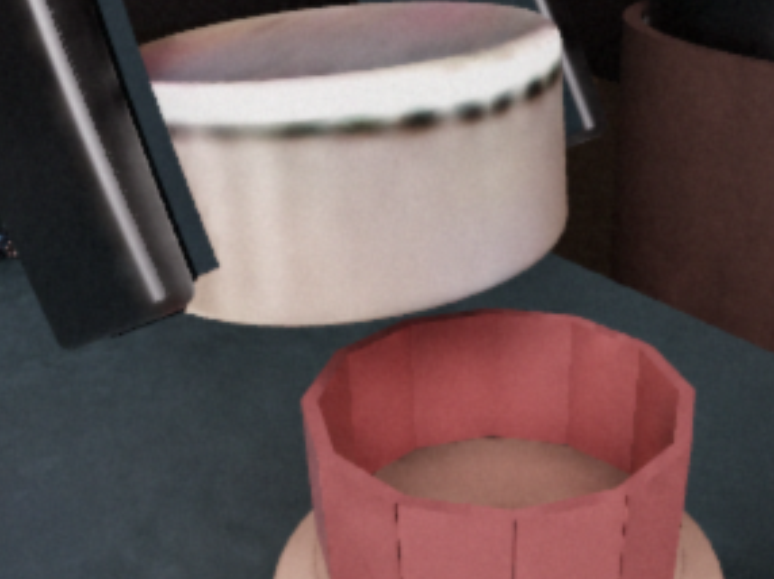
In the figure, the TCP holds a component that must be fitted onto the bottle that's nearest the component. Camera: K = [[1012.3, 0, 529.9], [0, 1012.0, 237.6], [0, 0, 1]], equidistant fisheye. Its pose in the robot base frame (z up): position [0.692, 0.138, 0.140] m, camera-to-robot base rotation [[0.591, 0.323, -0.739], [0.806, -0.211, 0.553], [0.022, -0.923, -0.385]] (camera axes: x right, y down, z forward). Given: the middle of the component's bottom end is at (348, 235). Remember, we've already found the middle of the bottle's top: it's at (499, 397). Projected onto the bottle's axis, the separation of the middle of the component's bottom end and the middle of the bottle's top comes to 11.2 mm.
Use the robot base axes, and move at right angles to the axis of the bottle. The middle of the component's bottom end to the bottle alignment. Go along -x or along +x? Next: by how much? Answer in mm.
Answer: 16.4 mm +x
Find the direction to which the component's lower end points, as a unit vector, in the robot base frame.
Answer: [0.06, 0.04, -1.00]
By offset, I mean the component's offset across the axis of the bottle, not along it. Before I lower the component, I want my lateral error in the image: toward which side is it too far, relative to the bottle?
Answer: The left.
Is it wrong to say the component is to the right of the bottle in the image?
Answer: Yes
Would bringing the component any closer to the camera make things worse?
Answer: No
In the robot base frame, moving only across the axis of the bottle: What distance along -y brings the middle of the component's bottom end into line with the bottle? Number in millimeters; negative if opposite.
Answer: -6.0
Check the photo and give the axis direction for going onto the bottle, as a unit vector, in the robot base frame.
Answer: [0.00, 0.00, -1.00]
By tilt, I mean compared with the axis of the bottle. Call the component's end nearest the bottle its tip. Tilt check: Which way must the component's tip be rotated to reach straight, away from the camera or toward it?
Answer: The tip must be rotated 2° away from the camera.
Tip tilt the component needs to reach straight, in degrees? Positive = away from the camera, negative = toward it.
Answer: +2°
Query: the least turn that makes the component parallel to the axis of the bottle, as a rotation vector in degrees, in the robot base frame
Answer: [-2, 4, 0]
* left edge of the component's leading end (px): (138, 252)
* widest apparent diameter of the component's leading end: 437 px
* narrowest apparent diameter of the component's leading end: 155 px
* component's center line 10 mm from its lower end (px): (336, 131)
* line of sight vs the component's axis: 70 deg
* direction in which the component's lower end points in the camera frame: [0.05, 0.93, 0.36]
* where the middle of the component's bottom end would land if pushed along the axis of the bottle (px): (353, 340)
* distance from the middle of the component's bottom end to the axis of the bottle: 17.5 mm
